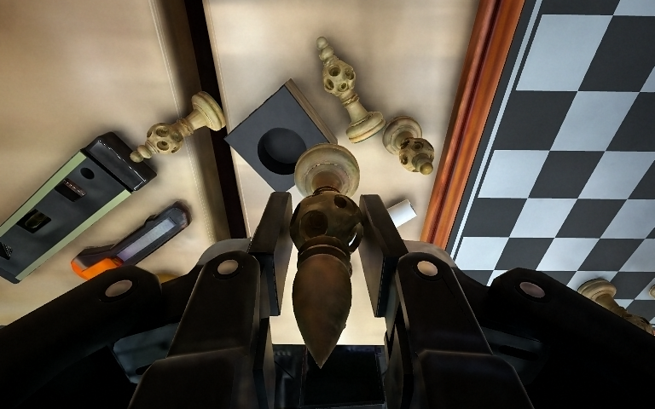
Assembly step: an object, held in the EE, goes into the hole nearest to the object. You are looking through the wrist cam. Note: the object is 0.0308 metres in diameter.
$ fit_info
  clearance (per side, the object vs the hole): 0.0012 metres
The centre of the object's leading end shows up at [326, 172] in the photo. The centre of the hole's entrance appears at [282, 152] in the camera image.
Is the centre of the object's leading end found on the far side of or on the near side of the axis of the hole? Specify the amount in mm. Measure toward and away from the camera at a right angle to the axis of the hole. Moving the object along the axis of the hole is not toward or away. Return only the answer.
17 mm to the near side
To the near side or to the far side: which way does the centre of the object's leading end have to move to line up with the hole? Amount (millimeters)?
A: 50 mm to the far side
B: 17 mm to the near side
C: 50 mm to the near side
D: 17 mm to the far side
D
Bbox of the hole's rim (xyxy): [257, 127, 307, 174]
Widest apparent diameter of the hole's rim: 51 px
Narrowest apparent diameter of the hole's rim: 46 px
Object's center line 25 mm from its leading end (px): [326, 199]
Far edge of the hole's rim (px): [278, 174]
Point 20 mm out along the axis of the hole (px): [277, 164]
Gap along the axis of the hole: 53 mm
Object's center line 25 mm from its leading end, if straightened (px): [326, 198]
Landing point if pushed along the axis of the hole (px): [327, 138]
